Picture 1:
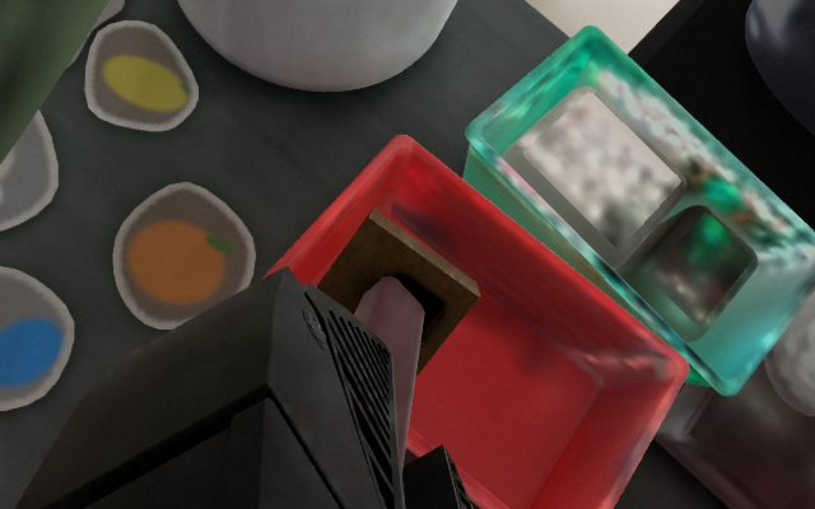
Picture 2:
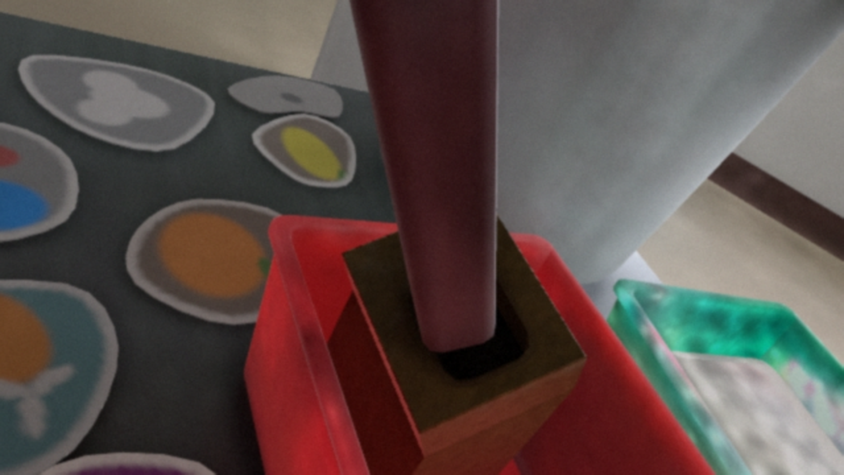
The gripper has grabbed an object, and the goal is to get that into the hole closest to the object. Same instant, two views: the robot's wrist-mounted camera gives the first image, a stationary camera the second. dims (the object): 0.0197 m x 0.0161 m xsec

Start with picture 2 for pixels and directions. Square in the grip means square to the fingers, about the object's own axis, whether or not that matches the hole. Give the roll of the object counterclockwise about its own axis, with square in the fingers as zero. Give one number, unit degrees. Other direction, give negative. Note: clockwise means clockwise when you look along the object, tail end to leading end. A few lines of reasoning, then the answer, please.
Across its leading end, its midline runs from (416, 316) to (487, 299)
Square in the fingers, that would run from (415, 308) to (488, 307)
So it's rolled about 13° counterclockwise
=> 13
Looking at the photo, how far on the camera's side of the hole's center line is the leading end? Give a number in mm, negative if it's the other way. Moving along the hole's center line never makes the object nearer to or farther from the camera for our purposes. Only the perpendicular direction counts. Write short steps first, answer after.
Picture 2: leading end at (452, 307), hole at (471, 321)
Picture 1: leading end at (392, 307), hole at (407, 309)
Let g be the gap along the axis, d the offset away from picture 2's camera, and s the offset to the right in picture 2
s ≈ -4.1 mm
In picture 2 it looks 3.0 mm out along the axis: 0.43 g + 0.9 d + 0.03 s = 3.0
In picture 1 it looks -0.2 mm out along the axis: 0.31 g - 0.79 d - 0.53 s = -0.2
Solving: g = 0.5 mm, d = 3.2 mm
=> -3.2
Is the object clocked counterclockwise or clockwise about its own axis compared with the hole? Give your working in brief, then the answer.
Across its leading end, its midline runs from (416, 316) to (487, 299)
Matched to the hole, that would run from (418, 322) to (484, 293)
So it's rolled about 11° clockwise
=> clockwise
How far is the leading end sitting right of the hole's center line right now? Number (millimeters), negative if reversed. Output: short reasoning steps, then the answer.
Leading end at (452, 307), hole at (471, 321)
Gap along the axis ≈ 0.5 mm
Pushed straight in, it lands at (452, 308)
Its miss has a component of 18.7 px left
Scale that way ≈ 4.57 px/mm
Offset = 18.7 / 4.57 = 4.1 mm
=> -4.1
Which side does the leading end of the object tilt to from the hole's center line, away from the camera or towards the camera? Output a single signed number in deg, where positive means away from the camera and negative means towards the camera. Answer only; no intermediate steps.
-2
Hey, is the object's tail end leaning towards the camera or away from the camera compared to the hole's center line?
away
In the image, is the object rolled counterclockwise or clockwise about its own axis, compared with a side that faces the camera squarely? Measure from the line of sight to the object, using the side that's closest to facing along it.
counterclockwise
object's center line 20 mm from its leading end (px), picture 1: (386, 326)
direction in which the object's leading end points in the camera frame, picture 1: [0.07, -0.22, 0.97]
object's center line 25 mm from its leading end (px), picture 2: (445, 244)
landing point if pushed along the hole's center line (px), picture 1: (392, 306)
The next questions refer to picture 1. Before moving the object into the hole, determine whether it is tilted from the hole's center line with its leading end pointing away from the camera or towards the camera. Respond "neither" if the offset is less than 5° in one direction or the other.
neither
